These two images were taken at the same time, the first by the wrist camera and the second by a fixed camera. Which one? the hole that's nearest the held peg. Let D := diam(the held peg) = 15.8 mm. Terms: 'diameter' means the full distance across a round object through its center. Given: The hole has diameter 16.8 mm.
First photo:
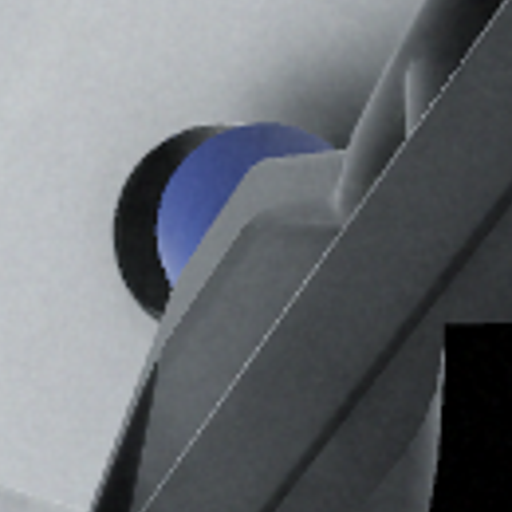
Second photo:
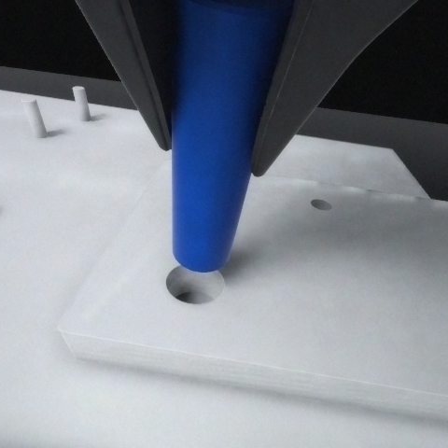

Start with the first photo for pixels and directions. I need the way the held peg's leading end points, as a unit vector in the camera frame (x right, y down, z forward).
[-0.11, -0.18, 0.98]
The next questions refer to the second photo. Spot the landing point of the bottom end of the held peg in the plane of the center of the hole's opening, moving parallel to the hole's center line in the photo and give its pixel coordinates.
[199, 278]
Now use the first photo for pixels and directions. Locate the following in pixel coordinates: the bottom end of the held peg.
[261, 225]
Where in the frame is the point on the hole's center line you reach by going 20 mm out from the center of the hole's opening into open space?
[263, 256]
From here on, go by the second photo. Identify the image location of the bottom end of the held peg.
[201, 250]
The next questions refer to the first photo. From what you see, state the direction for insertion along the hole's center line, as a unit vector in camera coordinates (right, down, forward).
[-0.10, -0.01, 0.99]
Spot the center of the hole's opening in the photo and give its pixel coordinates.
[222, 232]
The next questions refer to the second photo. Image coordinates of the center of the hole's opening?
[195, 281]
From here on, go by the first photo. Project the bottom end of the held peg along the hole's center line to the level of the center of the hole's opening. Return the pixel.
[240, 215]
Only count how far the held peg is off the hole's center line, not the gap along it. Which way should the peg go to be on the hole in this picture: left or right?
left
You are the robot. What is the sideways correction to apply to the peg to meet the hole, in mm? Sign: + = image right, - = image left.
-1 mm
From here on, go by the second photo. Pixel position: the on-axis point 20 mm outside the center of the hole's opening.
[198, 223]
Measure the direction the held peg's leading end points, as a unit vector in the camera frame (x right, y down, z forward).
[-0.13, 0.53, 0.84]
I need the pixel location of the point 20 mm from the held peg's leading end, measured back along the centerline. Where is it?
[209, 187]
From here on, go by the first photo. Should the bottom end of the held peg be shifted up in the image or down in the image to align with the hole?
Down
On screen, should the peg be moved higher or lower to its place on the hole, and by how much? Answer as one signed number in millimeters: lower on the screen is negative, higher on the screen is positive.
-1 mm
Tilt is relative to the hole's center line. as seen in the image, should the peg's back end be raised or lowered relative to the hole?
it should be raised.
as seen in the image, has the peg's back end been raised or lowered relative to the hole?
it's been lowered.
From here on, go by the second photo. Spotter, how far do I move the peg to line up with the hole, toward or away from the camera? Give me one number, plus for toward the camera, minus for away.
+2 mm
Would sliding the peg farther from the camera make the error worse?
Yes
